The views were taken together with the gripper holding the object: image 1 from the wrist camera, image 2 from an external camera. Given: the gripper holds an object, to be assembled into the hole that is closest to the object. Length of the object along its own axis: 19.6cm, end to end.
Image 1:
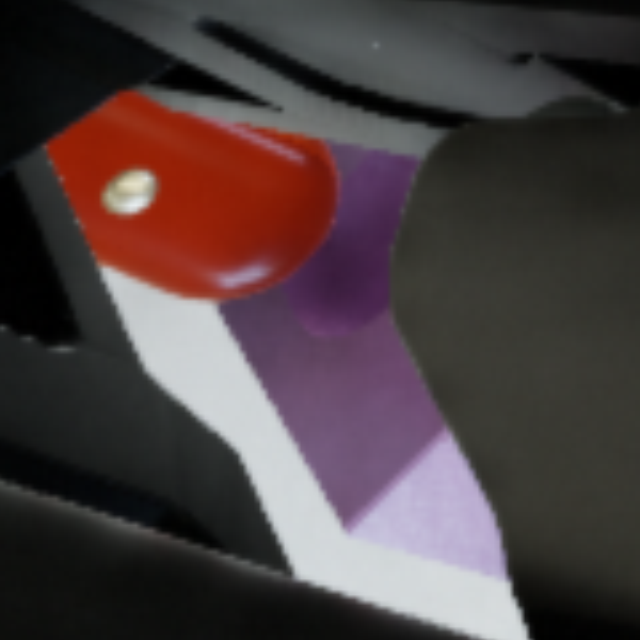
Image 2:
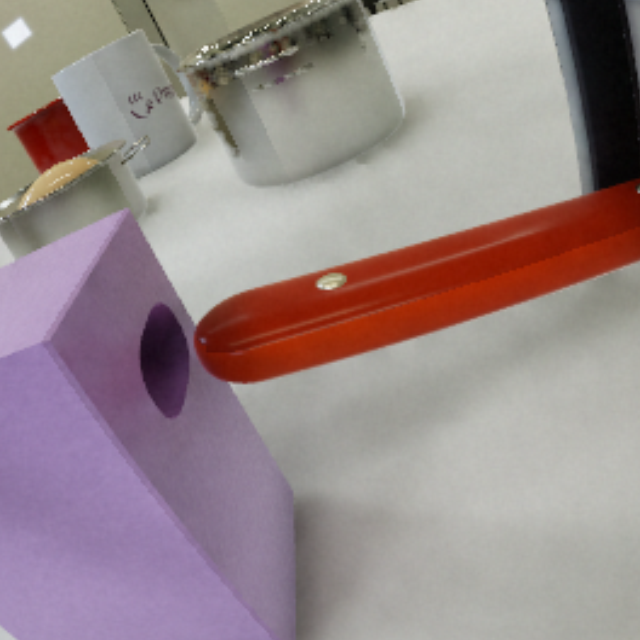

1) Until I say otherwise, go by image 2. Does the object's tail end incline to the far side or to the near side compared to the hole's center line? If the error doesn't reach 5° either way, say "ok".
far side

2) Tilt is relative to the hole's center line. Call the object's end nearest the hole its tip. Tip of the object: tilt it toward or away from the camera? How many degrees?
Away, 8.3°
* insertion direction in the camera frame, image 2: [-0.89, 0.38, 0.24]
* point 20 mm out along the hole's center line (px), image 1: (220, 157)
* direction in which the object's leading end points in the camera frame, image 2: [-0.96, 0.25, 0.12]
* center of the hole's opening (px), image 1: (380, 228)
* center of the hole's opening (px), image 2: (166, 357)
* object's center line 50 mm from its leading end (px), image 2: (539, 255)
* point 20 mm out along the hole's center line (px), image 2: (311, 302)
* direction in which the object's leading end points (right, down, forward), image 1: [0.71, 0.42, 0.56]
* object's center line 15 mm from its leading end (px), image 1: (165, 170)
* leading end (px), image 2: (195, 348)
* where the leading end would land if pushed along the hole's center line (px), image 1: (326, 243)

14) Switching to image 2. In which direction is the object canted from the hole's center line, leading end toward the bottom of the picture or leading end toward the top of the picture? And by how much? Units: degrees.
up, 7.0°

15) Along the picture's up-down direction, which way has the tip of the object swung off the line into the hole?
Upward
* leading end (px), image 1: (308, 236)
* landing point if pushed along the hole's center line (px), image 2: (180, 353)

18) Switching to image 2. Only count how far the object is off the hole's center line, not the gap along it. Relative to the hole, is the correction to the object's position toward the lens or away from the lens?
Toward the lens

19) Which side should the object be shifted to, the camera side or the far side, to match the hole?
The camera side, 5.1 mm.
